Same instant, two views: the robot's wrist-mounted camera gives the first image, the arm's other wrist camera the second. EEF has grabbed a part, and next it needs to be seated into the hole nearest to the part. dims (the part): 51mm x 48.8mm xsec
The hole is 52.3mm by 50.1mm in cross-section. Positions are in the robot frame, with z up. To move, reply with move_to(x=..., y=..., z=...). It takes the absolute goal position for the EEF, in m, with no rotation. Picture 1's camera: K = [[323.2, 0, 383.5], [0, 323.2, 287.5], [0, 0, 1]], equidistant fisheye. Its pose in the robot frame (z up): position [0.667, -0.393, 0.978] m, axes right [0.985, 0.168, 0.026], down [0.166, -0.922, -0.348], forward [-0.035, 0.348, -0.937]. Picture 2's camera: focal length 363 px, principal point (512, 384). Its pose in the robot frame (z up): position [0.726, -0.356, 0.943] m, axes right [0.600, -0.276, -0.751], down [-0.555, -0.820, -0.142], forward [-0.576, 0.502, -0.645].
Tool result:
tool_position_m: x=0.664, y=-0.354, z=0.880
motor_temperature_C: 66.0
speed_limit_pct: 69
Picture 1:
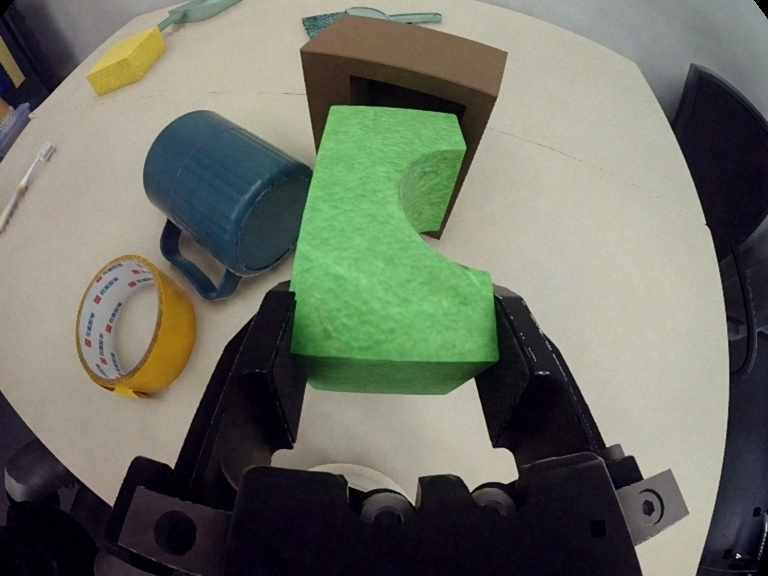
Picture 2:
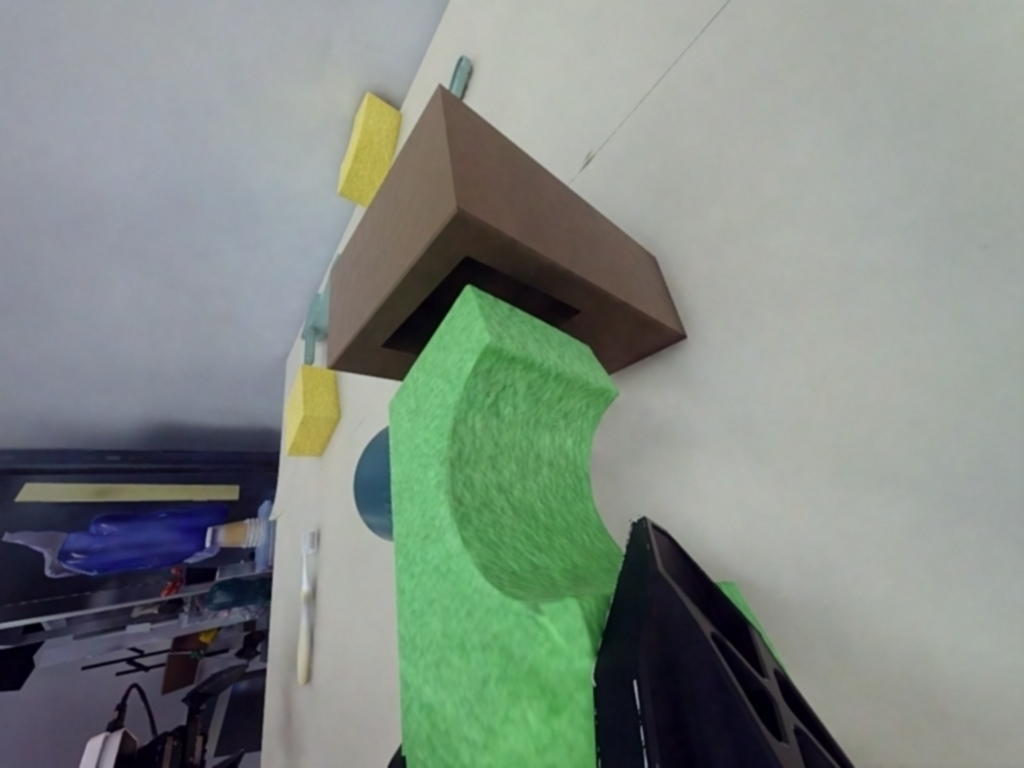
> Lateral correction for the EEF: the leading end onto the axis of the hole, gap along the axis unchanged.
move_to(x=0.664, y=-0.354, z=0.881)

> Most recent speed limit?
69%

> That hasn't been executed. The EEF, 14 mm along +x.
move_to(x=0.678, y=-0.354, z=0.880)
